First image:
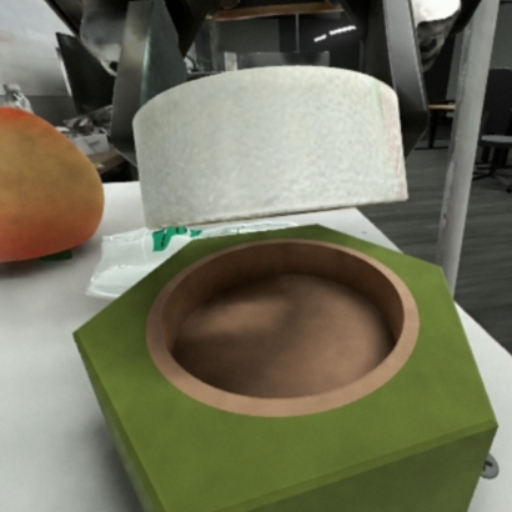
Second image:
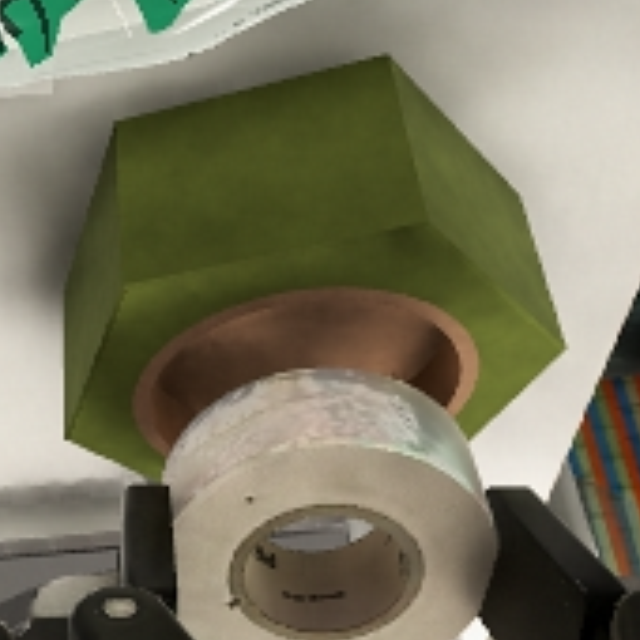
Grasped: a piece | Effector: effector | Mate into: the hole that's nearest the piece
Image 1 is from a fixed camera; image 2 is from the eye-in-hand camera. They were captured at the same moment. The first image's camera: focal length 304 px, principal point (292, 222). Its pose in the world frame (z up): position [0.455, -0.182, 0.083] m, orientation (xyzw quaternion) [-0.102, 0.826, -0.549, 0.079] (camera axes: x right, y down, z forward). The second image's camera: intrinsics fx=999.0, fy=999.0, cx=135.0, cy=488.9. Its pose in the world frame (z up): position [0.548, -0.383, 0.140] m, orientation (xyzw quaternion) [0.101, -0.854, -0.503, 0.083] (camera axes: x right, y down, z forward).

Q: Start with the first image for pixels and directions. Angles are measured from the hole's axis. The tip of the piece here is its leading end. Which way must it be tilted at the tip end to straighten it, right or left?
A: left
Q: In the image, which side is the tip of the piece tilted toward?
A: Right
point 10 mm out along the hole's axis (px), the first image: (282, 258)
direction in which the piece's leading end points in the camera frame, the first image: [0.11, 0.99, 0.02]
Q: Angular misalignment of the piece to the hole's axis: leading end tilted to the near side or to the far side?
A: near side
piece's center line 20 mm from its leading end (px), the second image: (325, 577)
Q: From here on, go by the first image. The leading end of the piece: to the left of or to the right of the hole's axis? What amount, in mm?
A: left, 0.4 mm
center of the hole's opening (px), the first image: (283, 293)
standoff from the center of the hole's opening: 20.9 mm
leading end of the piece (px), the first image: (279, 215)
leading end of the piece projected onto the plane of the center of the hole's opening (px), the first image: (281, 293)
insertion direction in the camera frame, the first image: [0.02, 0.92, 0.39]
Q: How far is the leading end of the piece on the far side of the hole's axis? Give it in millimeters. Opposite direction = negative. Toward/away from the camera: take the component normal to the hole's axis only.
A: 0.3
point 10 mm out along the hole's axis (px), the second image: (309, 445)
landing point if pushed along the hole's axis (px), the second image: (300, 398)
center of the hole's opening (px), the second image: (302, 399)
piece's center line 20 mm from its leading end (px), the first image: (269, 126)
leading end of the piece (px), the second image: (315, 497)
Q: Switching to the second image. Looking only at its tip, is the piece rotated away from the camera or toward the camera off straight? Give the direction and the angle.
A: Away from the camera, 22.3°
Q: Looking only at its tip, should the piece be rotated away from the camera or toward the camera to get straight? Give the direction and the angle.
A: Toward the camera, 22.3°
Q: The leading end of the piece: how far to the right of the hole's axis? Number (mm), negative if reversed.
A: -0.3
